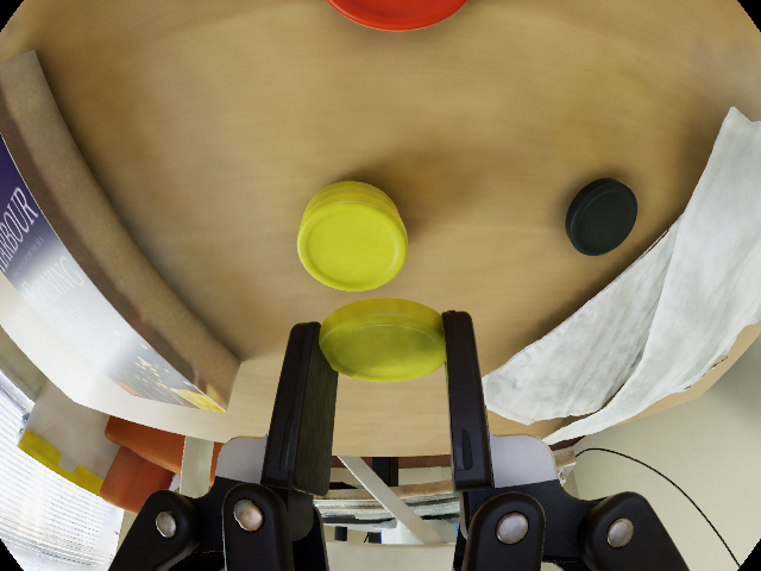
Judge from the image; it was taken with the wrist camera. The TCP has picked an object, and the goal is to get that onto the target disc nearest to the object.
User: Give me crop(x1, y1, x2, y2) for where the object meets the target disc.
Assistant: crop(220, 110, 520, 410)
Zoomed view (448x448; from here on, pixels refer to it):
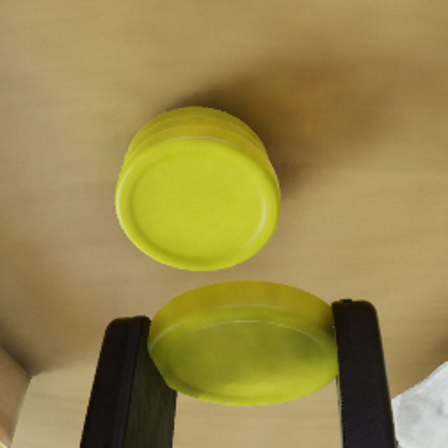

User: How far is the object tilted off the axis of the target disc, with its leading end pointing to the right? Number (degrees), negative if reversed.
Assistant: 0

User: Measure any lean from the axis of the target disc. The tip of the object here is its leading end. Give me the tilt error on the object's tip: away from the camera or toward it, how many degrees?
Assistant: Toward the camera, 7°

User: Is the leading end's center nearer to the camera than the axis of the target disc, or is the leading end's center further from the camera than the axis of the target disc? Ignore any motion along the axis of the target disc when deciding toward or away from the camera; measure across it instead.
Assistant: further

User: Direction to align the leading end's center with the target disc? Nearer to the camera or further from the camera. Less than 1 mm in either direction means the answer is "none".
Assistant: nearer
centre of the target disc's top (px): (196, 212)
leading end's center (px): (246, 337)
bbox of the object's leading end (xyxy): [149, 277, 344, 380]
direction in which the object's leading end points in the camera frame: [0.01, -0.75, 0.66]
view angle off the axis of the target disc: 37°
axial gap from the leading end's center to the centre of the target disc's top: 23.3 mm
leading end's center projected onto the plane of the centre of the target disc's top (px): (245, 245)
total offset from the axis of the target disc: 12.4 mm
